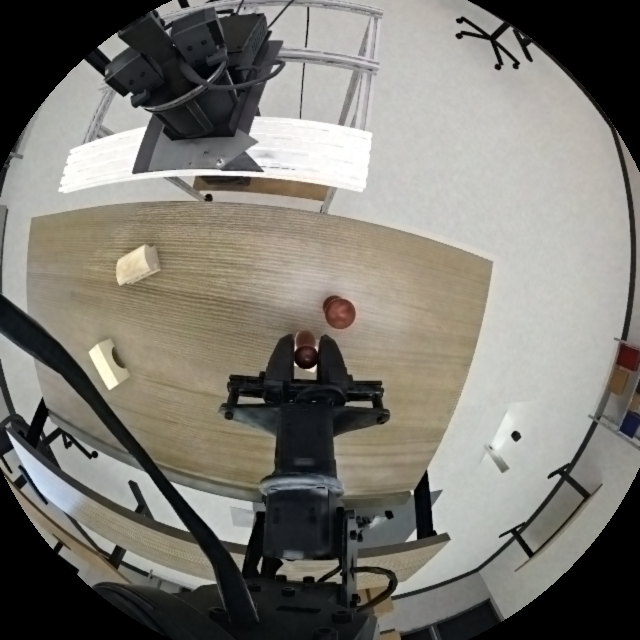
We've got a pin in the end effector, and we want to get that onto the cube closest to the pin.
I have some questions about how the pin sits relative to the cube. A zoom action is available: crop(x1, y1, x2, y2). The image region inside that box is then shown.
crop(250, 280, 370, 400)
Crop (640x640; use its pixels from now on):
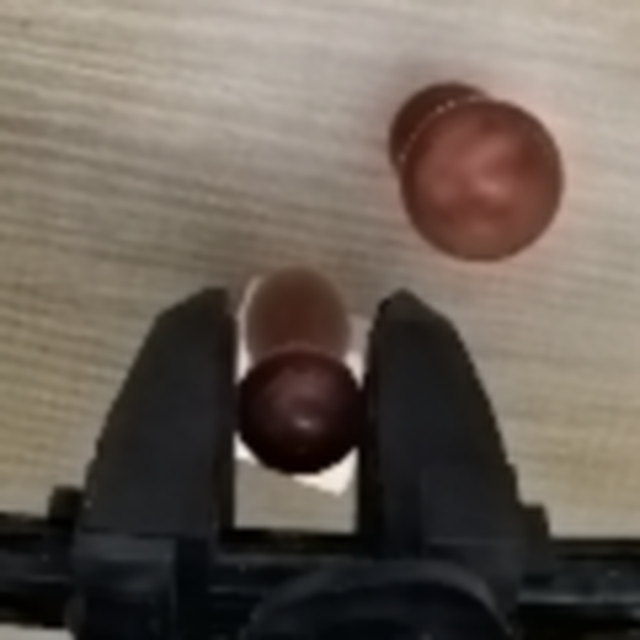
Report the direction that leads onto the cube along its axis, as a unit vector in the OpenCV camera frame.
[-0.07, -0.20, 0.98]
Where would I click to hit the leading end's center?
(296, 307)
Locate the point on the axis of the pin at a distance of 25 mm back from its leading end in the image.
(297, 341)
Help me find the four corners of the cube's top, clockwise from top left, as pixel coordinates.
(254, 312), (400, 370), (341, 498), (199, 444)
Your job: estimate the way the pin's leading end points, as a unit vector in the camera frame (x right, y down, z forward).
[-0.06, -0.15, 0.99]
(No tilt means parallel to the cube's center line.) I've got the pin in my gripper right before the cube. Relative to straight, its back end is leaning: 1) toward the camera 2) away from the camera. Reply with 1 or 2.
1
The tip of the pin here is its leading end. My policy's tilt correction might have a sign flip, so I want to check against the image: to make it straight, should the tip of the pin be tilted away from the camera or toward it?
The tip should be tilted toward the camera.
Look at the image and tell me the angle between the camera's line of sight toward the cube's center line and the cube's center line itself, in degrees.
20
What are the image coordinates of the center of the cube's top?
(299, 408)
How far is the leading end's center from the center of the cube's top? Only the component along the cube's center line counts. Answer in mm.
Hard to tell at this size: about 0 to 22 mm. A closer look would help.
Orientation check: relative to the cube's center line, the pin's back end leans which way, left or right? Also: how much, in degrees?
0 degrees
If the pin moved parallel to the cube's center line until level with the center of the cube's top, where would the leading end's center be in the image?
(296, 306)
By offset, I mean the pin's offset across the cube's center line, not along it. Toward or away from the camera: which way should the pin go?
Away from the camera
